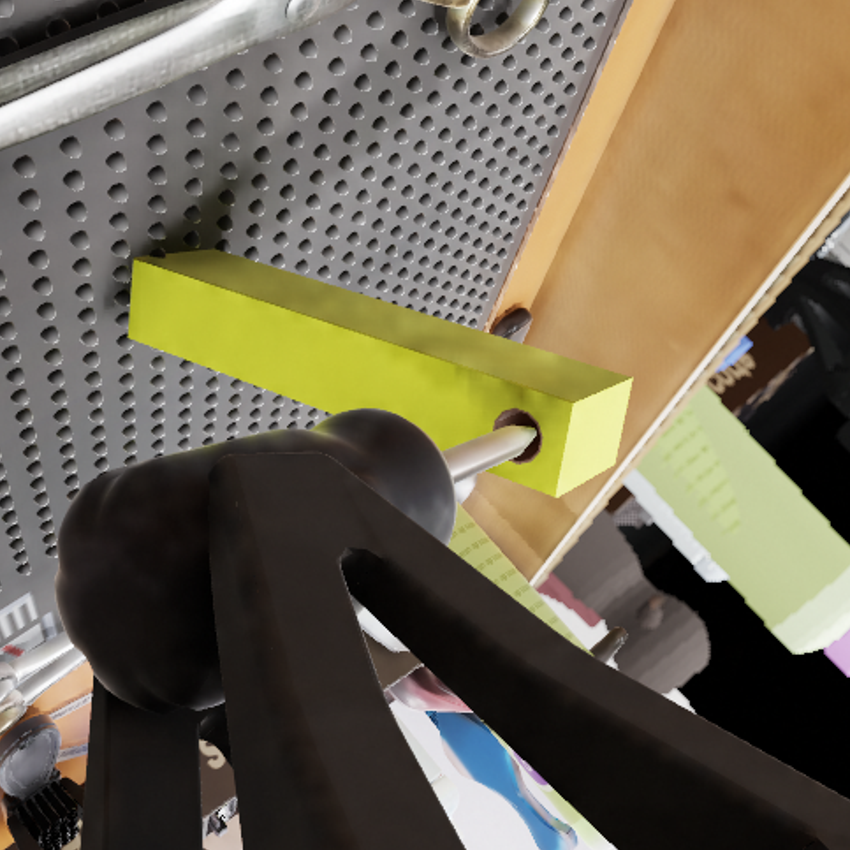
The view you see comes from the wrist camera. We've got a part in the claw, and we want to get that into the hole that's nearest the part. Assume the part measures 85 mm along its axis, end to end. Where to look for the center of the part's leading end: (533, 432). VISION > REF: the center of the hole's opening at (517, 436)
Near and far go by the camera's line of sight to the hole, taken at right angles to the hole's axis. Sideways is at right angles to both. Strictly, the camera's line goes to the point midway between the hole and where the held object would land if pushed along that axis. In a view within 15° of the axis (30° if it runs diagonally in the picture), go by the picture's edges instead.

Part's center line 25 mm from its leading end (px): (449, 467)
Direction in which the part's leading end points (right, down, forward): [0.49, -0.16, 0.86]
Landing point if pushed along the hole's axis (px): (538, 429)
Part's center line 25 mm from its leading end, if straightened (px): (448, 470)
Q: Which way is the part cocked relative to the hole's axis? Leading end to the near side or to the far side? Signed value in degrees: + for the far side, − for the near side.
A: 0.7
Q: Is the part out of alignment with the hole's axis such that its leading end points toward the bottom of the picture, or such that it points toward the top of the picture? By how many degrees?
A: 0.8 deg down
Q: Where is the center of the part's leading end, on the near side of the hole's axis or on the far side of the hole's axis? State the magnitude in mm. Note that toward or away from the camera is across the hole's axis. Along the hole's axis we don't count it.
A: 4 mm to the near side
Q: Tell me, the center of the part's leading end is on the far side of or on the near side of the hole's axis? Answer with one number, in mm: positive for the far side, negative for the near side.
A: -4
